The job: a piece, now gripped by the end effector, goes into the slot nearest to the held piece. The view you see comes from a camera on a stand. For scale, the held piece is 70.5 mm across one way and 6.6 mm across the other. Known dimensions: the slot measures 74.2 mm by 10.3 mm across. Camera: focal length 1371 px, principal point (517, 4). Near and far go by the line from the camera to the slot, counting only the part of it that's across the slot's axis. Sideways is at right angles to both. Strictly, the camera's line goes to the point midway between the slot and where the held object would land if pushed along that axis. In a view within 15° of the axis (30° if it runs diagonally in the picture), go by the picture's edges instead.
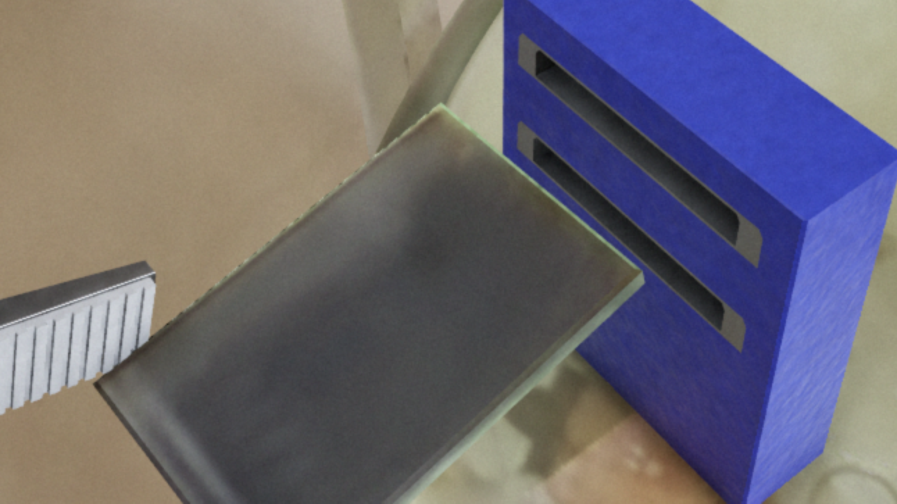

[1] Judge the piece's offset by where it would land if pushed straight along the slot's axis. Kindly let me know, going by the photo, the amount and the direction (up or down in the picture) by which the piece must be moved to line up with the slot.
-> Down, 2.1 mm
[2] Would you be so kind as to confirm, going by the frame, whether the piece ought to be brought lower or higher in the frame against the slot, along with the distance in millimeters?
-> Lower, 2.1 mm
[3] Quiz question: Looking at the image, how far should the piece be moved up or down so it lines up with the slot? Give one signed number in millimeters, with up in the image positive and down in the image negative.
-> -2.1 mm
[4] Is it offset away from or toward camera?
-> Toward
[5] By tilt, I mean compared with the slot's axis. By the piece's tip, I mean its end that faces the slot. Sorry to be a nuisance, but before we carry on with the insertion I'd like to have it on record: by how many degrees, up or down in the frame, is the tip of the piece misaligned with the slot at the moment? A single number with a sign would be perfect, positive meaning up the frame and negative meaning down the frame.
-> +9.9°
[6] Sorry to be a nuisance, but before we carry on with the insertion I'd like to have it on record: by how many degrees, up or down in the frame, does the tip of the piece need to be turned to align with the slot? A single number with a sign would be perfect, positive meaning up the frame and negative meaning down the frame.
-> -9.9°
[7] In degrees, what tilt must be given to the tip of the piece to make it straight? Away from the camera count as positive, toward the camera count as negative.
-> +9.2°
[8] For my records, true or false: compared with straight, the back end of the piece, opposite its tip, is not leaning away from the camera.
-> False
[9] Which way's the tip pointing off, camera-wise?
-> Toward the camera.
